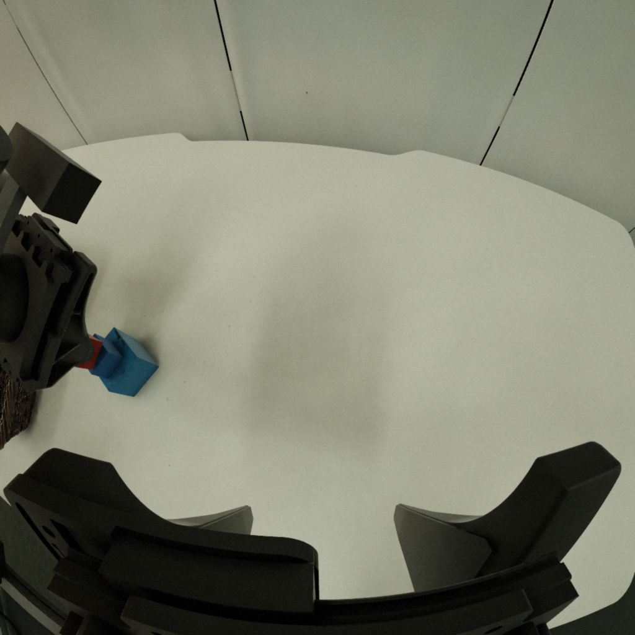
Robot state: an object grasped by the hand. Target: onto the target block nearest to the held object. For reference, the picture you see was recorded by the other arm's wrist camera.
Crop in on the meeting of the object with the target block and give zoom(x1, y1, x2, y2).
zoom(30, 320, 130, 420)
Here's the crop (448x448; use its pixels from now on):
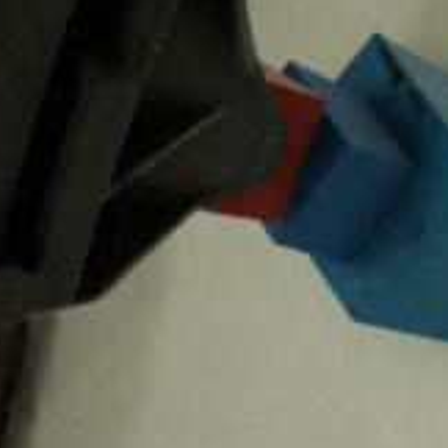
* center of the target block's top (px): (279, 150)
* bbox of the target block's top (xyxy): [216, 57, 349, 245]
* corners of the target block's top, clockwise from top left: (289, 57), (349, 144), (272, 245), (216, 155)
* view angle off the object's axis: 36.0 degrees
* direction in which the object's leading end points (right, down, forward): [-0.11, 0.23, 0.97]
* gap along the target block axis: 5.0 mm
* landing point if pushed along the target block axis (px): (272, 140)
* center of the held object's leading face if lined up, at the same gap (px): (266, 144)

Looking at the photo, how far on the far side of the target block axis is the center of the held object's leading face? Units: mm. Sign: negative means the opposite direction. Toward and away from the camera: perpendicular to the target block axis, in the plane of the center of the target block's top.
3.1

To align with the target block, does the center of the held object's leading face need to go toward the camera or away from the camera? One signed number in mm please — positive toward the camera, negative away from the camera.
3.1

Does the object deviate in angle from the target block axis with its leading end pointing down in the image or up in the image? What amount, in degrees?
up, 4.8 degrees

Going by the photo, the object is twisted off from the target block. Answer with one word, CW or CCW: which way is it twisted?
CCW

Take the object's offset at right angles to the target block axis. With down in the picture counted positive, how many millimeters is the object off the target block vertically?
-1.3 mm

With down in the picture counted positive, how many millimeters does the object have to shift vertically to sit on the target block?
1.3 mm

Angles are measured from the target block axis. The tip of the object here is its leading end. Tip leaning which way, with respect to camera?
Away from the camera.

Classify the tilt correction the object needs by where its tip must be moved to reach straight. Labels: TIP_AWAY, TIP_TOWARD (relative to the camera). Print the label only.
TIP_TOWARD

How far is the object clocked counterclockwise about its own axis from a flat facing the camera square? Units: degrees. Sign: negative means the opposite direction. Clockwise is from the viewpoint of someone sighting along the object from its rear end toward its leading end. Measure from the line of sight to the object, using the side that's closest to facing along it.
-14.0
